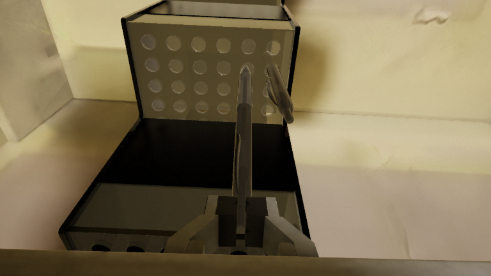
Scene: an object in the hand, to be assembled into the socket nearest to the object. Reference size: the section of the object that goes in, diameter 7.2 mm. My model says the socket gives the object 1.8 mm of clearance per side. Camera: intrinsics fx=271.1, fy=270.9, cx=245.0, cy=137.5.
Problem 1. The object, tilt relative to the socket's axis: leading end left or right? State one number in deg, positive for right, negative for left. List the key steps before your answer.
Leading end at [245, 66]
50 mm back along its center line: [244, 104]
If it were straight, that would be at [243, 91]
The difference has a component of 1.7 px right
At about 1.43 px/mm, that's 1.7 / 1.43 = 1.2 mm
Its rear end leans asin(1.2 / 50) = 1° that way, so its leading end points left
Answer: -1
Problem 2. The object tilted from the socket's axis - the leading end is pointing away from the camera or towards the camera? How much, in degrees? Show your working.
Leading end at [245, 66]
50 mm back along its center line: [244, 104]
If it were straight, that would be at [243, 91]
The difference has a component of 13.1 px away from the camera
At about 1.29 px/mm, that's 13.1 / 1.29 = 10.2 mm
Its rear end leans asin(10.2 / 50) = 12° that way, so its leading end points towards the camera
Answer: towards, 12°
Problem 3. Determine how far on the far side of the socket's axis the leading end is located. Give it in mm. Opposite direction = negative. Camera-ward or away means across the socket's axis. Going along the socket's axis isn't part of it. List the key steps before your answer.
Leading end at [245, 66], socket at [247, 70]
Gap along the axis ≈ 2.6 mm
Pushed straight in, it lands at [245, 65]
Its miss has a component of 4.5 px towards the camera
Scale that way ≈ 1.14 px/mm
Offset = 4.5 / 1.14 = 3.9 mm
Answer: -3.9
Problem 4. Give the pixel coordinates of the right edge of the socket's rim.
[253, 70]
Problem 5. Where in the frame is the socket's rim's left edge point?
[241, 69]
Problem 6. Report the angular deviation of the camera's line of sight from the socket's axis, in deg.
20°
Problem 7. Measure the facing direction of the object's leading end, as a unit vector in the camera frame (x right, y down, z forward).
[0.02, -0.72, 0.69]
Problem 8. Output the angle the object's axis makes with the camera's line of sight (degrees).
31°
